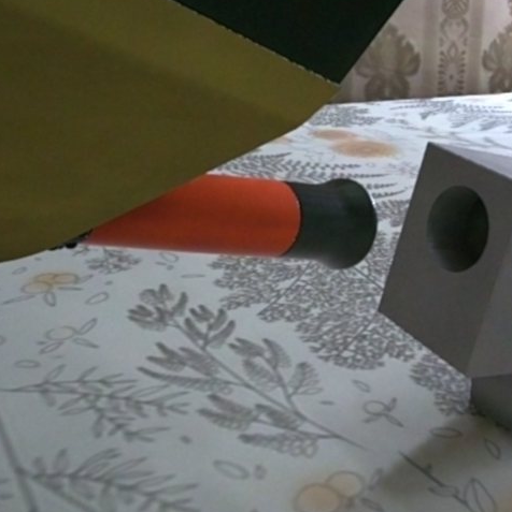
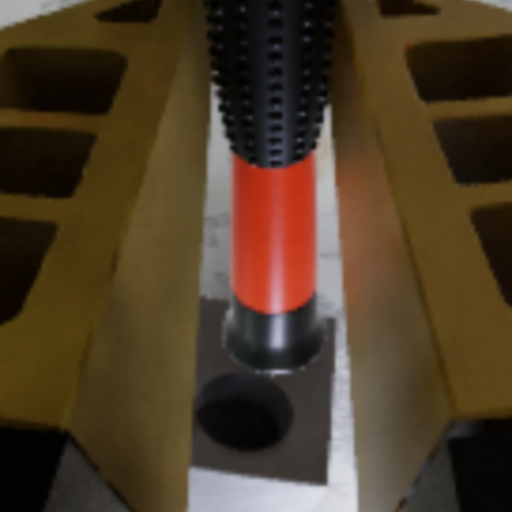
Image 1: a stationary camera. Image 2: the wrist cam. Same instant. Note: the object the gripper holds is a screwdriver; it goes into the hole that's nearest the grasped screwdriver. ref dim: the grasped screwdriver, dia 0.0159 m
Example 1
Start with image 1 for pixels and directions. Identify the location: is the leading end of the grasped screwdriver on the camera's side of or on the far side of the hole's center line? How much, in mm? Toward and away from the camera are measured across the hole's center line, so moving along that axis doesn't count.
Far side, 0.5 mm

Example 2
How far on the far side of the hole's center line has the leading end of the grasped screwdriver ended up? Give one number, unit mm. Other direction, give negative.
0.5

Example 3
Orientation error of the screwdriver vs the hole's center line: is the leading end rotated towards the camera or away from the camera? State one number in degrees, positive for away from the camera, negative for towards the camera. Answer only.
11

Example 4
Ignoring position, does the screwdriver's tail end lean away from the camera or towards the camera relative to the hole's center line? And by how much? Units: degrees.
Towards, 11°
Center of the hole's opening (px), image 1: (456, 228)
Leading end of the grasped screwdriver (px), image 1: (346, 224)
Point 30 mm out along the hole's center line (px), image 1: (331, 218)
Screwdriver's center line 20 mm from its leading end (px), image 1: (257, 217)
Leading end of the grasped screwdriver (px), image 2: (274, 335)
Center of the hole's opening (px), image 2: (244, 411)
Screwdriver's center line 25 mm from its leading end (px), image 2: (273, 249)
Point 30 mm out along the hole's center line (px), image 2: (276, 328)
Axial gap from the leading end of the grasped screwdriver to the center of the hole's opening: 26.4 mm
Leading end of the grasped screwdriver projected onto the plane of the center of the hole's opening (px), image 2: (246, 407)
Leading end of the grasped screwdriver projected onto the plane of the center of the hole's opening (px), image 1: (454, 232)

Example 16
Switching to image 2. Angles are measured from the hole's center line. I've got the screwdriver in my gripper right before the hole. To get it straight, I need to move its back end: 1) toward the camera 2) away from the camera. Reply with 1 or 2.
2

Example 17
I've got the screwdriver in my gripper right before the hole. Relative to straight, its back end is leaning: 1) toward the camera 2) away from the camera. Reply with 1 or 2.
1

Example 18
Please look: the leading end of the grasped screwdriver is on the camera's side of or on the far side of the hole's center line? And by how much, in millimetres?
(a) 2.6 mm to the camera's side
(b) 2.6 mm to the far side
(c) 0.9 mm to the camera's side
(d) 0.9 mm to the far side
d

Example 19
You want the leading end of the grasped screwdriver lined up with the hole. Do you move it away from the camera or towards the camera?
Towards

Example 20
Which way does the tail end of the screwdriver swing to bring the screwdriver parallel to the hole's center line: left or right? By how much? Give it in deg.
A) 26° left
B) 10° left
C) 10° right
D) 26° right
C
